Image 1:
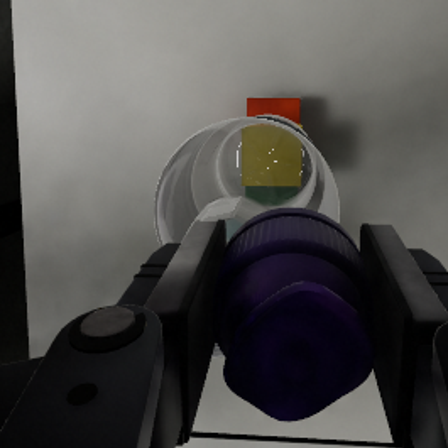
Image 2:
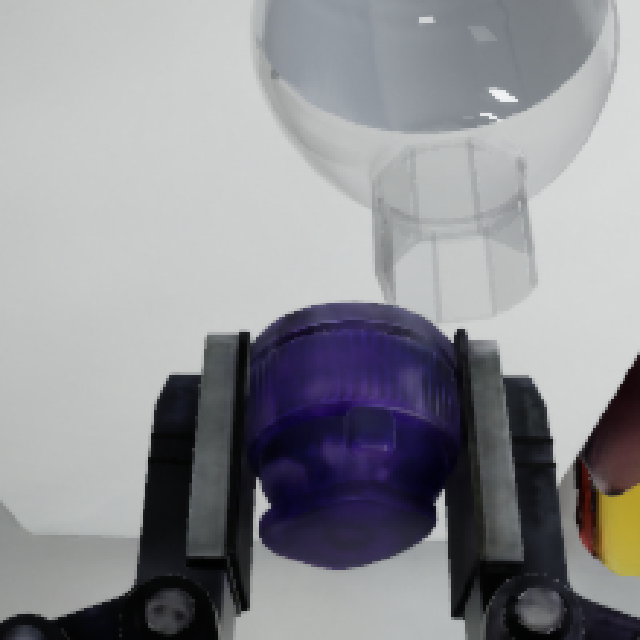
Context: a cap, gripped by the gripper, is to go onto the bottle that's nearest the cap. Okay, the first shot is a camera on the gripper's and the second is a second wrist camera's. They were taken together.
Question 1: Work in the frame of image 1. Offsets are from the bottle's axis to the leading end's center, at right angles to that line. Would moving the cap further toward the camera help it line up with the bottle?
No

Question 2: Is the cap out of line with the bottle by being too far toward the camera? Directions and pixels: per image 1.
Yes

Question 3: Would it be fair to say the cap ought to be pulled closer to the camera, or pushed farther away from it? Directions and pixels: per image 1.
pushed

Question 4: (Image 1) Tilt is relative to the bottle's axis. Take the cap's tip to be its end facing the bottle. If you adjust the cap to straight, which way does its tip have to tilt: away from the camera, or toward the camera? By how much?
Away from the camera, 6 degrees

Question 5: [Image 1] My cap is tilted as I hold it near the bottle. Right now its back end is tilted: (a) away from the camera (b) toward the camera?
a

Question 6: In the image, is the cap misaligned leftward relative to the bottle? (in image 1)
No

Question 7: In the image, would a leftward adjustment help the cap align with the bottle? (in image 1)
Yes
